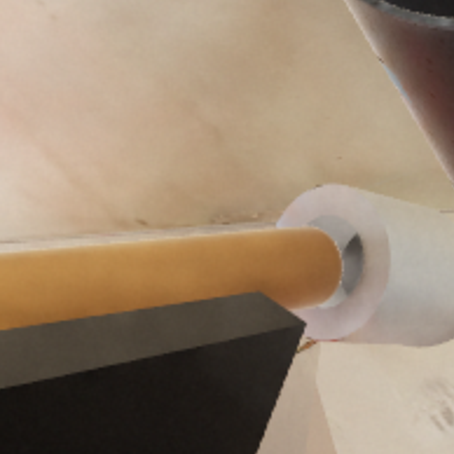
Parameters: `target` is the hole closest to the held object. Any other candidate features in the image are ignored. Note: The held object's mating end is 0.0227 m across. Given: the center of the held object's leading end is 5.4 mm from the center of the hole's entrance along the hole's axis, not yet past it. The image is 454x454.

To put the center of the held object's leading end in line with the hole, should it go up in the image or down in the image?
up
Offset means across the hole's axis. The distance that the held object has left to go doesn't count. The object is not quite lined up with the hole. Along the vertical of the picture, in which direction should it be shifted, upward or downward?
Upward
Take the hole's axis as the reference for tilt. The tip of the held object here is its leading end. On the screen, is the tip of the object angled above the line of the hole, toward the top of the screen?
Yes
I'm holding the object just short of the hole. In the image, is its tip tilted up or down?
Up
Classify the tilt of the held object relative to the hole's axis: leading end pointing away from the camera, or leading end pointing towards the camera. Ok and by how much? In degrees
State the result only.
away, 0.8 deg
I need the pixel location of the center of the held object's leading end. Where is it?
(315, 266)
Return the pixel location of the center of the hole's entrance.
(326, 260)
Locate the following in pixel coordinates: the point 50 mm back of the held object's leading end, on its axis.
(196, 276)
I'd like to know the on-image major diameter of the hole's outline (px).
94 px
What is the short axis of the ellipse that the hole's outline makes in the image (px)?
73 px
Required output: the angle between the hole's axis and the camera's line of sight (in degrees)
35.1 deg
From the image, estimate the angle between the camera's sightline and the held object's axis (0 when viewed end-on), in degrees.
35.6 deg
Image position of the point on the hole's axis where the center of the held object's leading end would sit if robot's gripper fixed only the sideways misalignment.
(315, 258)
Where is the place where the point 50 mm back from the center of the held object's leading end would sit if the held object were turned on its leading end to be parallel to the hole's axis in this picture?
(197, 249)
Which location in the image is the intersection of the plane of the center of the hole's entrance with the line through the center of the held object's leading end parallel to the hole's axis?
(326, 267)
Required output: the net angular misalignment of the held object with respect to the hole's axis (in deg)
7.3 deg
